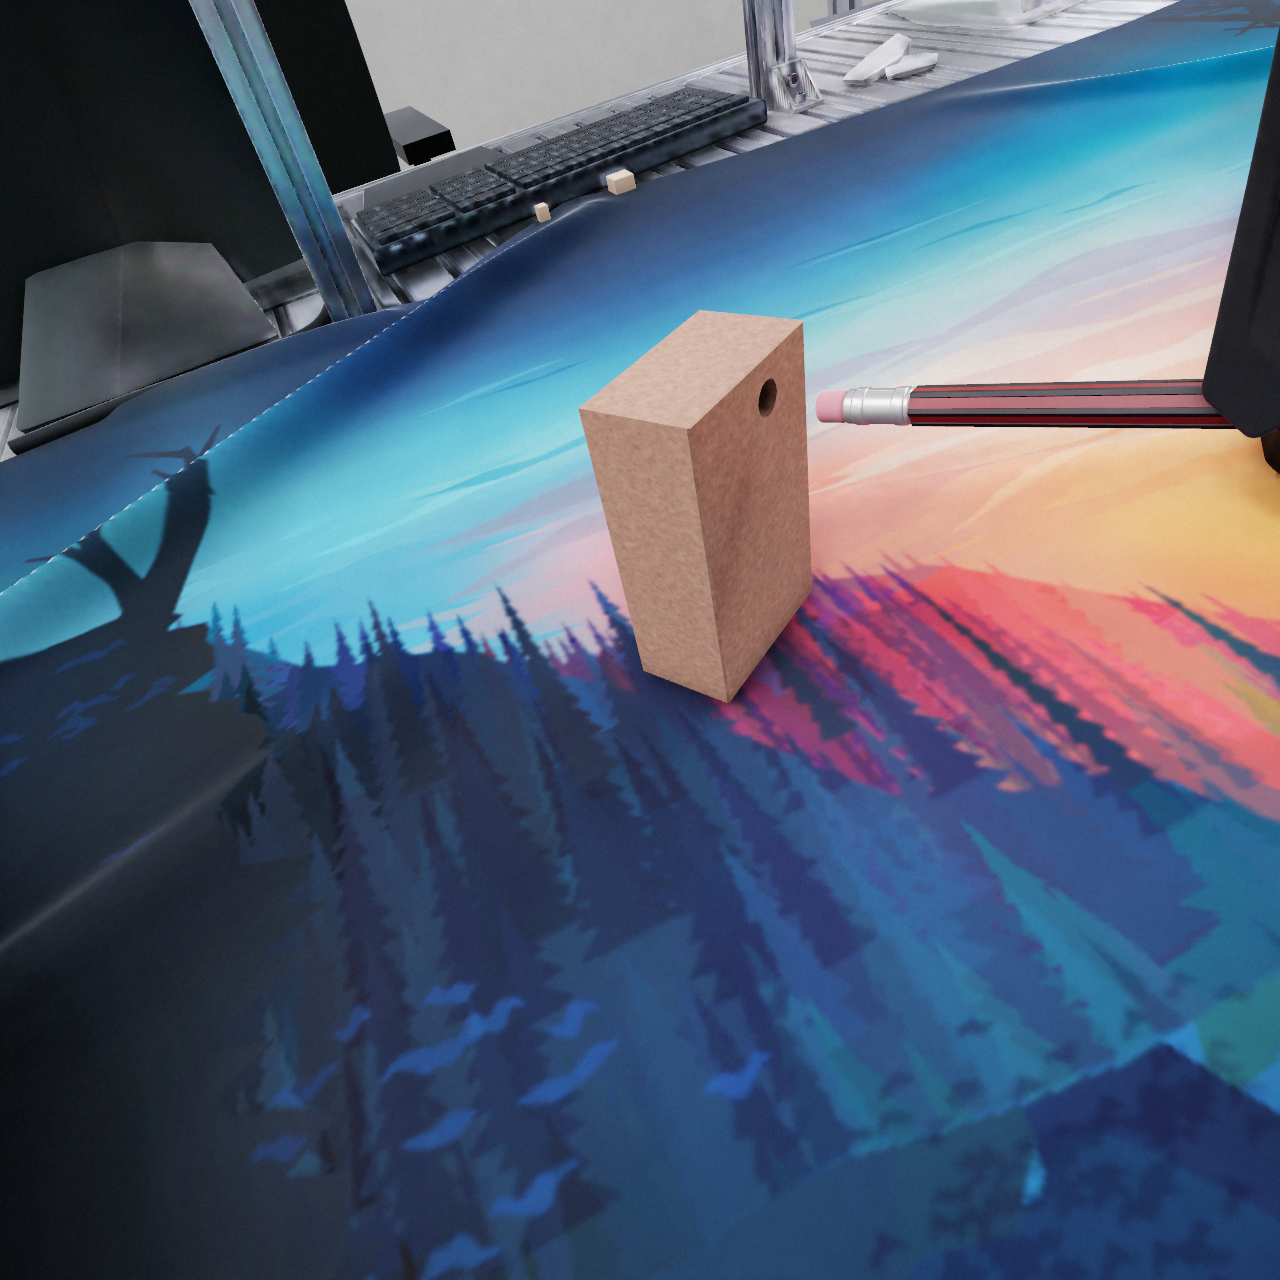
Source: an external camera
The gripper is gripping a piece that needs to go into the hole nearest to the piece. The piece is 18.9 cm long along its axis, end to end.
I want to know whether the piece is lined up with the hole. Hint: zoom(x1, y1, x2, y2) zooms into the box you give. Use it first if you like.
zoom(700, 240, 970, 510)
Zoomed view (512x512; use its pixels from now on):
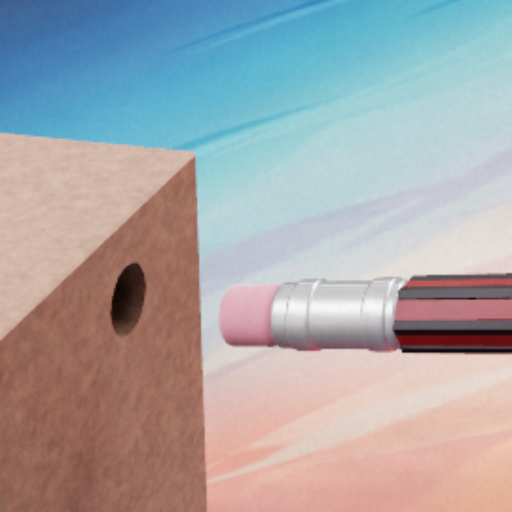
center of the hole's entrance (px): (128, 300)
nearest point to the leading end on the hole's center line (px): (239, 317)
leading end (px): (229, 315)

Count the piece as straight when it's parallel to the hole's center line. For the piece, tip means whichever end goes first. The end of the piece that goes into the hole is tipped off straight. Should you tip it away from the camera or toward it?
toward

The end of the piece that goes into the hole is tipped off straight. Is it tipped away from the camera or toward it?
away

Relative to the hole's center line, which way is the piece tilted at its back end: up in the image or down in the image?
up

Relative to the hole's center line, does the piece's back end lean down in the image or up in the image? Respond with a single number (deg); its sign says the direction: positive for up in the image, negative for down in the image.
8
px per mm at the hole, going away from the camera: 3.5

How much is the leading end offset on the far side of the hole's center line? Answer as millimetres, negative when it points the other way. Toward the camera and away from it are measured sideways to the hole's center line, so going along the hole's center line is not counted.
-3.1
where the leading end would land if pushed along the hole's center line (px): (117, 298)
